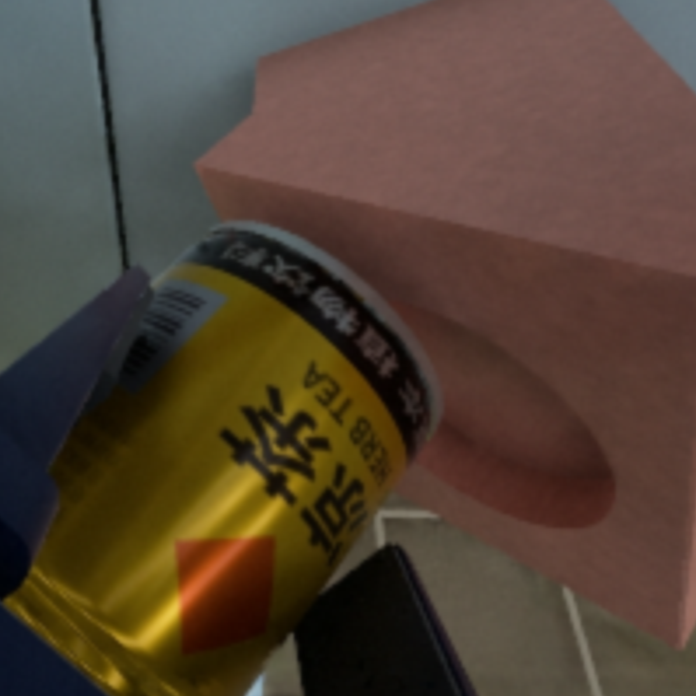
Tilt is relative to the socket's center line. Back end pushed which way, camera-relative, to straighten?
Away from the camera.

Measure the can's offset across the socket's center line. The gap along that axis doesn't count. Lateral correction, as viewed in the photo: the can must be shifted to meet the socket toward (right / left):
Right

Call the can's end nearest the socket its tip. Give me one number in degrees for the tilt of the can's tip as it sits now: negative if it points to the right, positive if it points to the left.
+2°
